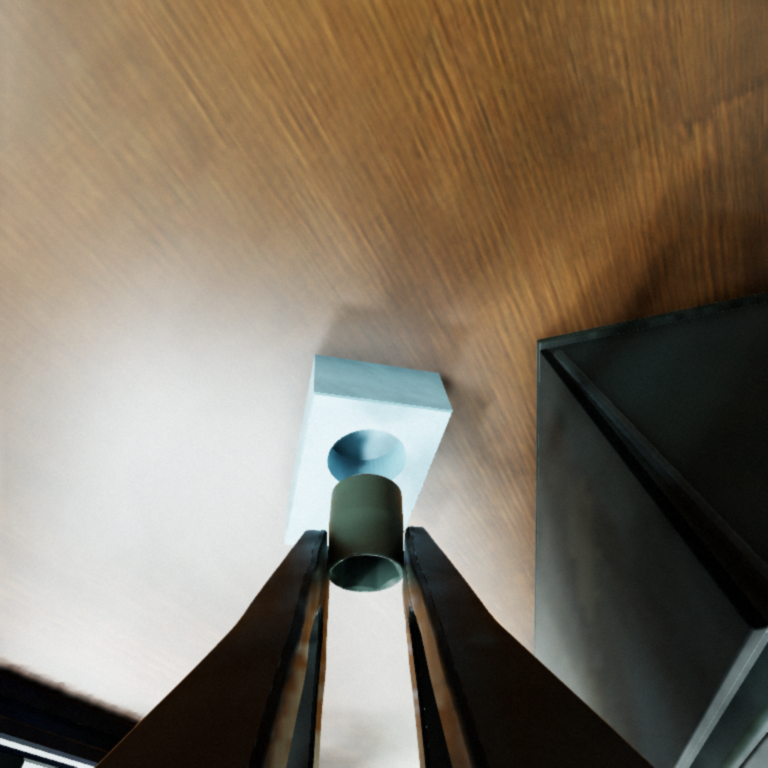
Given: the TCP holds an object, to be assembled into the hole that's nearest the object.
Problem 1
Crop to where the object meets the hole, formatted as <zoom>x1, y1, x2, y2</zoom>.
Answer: <zoom>210, 350, 500, 640</zoom>
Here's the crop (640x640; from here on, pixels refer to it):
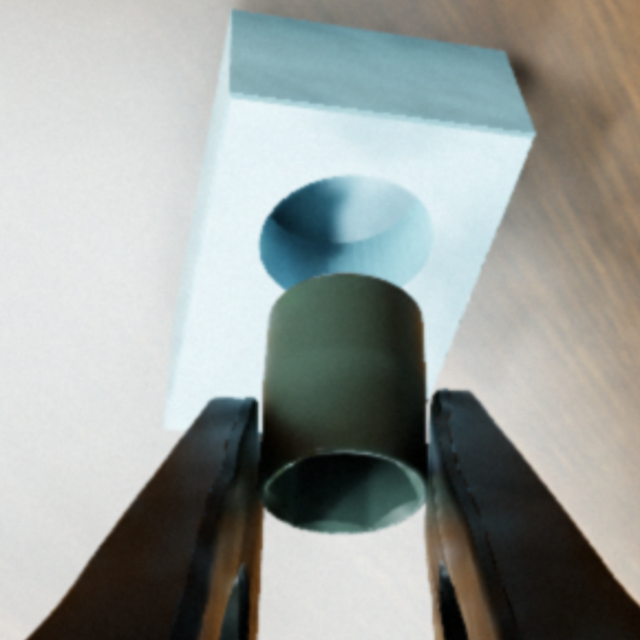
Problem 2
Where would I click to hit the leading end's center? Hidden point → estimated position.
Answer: [345, 319]
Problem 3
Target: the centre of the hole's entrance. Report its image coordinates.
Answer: [347, 243]
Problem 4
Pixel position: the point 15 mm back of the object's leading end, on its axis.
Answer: [344, 453]
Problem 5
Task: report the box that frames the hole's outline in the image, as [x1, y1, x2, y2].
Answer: [258, 175, 434, 305]
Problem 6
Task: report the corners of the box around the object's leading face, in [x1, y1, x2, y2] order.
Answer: [268, 269, 422, 364]
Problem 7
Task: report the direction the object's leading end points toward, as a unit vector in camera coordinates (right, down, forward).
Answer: [-0.02, -0.64, 0.77]
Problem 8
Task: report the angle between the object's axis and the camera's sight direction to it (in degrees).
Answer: 53°
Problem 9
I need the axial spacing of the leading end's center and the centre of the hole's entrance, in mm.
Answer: 17.8 mm
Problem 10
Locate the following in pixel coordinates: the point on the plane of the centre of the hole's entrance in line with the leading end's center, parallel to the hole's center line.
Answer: [334, 205]
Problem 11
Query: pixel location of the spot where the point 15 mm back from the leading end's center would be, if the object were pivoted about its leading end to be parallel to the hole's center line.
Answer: [358, 443]
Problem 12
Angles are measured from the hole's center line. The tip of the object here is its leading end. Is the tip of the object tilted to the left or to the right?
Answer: The tip is tilted to the right.
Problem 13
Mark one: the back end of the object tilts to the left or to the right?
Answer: left
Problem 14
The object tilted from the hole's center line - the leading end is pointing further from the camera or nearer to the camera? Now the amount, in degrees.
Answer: Nearer, 5°
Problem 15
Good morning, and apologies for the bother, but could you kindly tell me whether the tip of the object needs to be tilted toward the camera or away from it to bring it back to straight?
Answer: Away
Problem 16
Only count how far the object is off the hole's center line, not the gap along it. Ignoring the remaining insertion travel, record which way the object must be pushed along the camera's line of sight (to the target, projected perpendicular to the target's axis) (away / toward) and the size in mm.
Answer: Away, 6.3 mm
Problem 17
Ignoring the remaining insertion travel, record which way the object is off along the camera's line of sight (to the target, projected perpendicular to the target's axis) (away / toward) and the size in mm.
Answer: Toward, 6.3 mm
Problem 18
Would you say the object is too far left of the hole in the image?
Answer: Yes
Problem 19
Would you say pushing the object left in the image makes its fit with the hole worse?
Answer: Yes
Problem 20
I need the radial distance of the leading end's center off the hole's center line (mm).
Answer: 6.4 mm
